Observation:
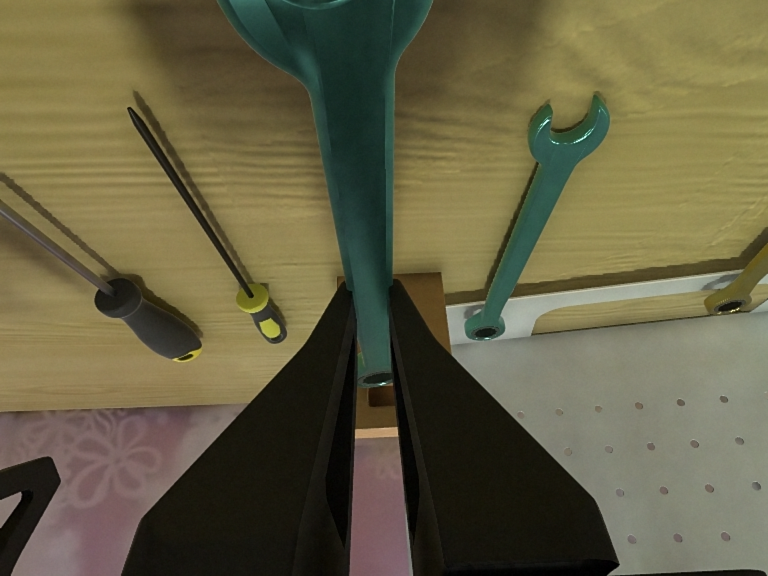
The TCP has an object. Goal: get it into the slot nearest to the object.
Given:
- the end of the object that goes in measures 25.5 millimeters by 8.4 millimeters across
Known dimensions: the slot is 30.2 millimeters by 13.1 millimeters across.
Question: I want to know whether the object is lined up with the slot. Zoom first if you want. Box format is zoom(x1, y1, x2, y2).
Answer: zoom(280, 260, 460, 440)
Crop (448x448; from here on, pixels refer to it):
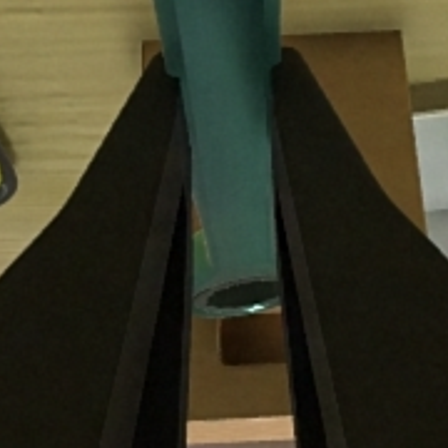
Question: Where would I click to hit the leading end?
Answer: [244, 293]
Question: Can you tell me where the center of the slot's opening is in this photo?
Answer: [297, 327]
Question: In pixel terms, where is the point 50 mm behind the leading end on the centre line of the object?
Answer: [235, 189]
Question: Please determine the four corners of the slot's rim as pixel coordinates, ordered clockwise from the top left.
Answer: [216, 296], [374, 289], [381, 358], [217, 366]
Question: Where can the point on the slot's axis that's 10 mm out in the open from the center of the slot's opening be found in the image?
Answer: [298, 313]
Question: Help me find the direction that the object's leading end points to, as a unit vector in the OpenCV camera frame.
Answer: [0.01, 0.48, 0.88]
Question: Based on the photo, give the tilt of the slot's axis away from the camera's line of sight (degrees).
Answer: 14 deg
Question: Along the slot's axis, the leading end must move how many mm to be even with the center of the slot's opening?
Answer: Can't tell exactly when looking along the axis: probably 0 to 19 mm. A look from the side would settle it.
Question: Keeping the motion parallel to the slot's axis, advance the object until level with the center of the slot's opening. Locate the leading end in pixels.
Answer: [245, 308]
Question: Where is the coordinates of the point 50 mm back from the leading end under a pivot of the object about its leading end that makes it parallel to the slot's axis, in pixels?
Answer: [236, 191]
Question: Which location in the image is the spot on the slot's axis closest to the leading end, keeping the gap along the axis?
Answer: [298, 312]
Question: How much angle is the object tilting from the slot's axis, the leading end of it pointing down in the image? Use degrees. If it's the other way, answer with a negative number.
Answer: 0
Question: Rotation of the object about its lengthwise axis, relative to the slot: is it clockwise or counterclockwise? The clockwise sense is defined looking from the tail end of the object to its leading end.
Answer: Counterclockwise
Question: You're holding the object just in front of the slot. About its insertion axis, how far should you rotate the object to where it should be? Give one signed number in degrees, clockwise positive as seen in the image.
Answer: +8°
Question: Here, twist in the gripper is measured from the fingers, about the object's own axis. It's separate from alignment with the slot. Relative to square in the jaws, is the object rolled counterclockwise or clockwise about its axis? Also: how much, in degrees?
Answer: Counterclockwise, 8 deg
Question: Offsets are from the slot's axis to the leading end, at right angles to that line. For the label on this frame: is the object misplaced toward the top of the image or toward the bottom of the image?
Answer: Top
